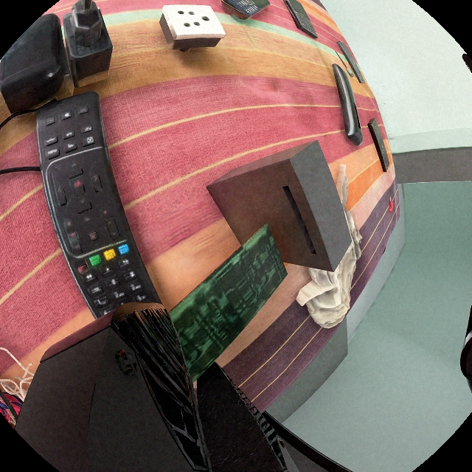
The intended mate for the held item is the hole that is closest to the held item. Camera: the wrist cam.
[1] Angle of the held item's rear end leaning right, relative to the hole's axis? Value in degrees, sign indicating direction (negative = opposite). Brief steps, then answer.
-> Leading end at (277, 250)
50 mm back along its center line: (225, 308)
If it were straight, that would be at (221, 308)
The difference has a component of 2.4 px right
At about 1.91 px/mm, that's 2.4 / 1.91 = 1.3 mm
Its rear end leans asin(1.3 / 50) = 1° that way, so its leading end points left
=> 1

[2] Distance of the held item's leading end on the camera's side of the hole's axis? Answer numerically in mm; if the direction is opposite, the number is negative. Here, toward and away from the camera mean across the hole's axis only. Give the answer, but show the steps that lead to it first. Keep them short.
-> Leading end at (277, 250), hole at (301, 222)
Gap along the axis ≈ 5.4 mm
Pushed straight in, it lands at (282, 244)
Its miss has a component of 28.4 px away from the camera
Scale that way ≈ 1.0 px/mm
Offset = 28.4 / 1.0 = 28.4 mm
=> -28.4

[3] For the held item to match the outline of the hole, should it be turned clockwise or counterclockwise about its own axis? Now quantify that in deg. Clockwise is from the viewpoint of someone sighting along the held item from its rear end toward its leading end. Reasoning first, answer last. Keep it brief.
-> Across its leading end, its midline runs from (266, 222) to (287, 274)
Matched to the hole, that would run from (265, 222) to (288, 274)
So it's rolled about 2° clockwise
=> counterclockwise, 2°

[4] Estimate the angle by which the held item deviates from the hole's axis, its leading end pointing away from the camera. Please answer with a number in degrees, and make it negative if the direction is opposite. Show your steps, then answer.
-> If it were straight, the held item would be seen about 60° from end-on
It's seen about 52° from end-on
Its rear end leans 60 - 52 = 8° toward the camera, so its leading end points away from the camera
=> 8

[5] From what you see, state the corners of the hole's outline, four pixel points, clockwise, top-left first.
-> (282, 186), (288, 185), (316, 254), (311, 253)

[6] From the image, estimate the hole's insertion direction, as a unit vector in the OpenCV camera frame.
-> [0.68, -0.61, 0.41]

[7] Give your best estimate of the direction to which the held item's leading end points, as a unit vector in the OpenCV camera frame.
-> [0.63, -0.55, 0.54]

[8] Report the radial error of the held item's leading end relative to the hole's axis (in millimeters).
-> 28.4 mm
